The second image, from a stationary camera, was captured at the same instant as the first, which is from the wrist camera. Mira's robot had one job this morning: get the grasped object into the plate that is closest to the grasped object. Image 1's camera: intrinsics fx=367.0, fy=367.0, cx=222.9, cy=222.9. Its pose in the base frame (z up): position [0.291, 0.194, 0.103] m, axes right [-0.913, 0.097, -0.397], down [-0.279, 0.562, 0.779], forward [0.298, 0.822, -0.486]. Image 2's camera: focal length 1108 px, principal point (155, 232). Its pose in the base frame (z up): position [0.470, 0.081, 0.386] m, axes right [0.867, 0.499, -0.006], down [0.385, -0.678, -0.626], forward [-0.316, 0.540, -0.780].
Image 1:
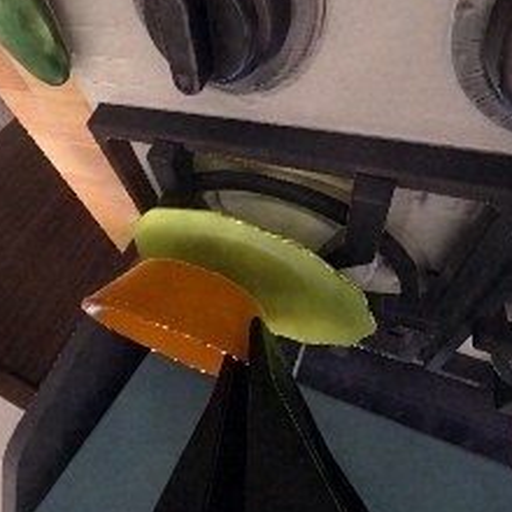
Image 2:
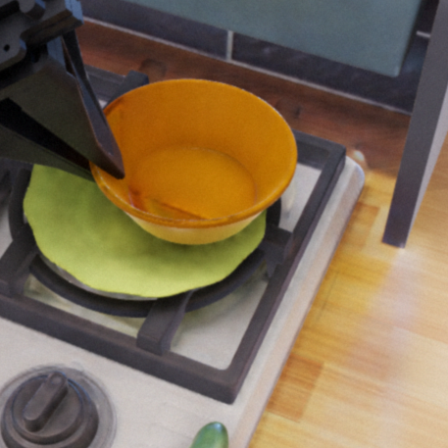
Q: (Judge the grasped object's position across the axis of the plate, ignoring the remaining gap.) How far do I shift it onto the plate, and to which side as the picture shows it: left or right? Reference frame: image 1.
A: 15.2 mm to the right
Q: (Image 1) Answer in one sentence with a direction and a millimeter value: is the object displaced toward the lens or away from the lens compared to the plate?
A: It is displaced 7.1 mm away from the lens.
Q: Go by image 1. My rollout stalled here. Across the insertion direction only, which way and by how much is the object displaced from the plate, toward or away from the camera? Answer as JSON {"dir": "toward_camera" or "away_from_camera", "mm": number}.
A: {"dir": "away_from_camera", "mm": 7.1}
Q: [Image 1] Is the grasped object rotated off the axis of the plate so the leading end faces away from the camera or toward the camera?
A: Toward
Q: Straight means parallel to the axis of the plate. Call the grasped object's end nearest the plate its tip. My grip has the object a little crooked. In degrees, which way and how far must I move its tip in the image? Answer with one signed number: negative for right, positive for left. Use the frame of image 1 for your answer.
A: -4°
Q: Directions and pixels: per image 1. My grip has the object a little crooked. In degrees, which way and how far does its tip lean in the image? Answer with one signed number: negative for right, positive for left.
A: 4°
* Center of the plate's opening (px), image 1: (243, 288)
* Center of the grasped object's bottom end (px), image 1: (202, 288)
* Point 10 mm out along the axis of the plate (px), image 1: (234, 310)
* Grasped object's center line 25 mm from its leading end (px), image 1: (179, 346)
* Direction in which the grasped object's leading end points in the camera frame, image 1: [0.34, -0.82, 0.45]
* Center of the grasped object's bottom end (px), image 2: (191, 196)
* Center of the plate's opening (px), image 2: (152, 193)
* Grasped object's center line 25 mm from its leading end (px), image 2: (192, 149)
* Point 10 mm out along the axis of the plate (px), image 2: (152, 177)
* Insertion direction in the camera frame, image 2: [0.01, 0.63, 0.78]
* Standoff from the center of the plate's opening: 5.0 mm
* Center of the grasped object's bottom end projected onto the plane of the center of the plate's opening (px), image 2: (191, 204)
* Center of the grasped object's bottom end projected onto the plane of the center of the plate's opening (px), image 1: (207, 278)
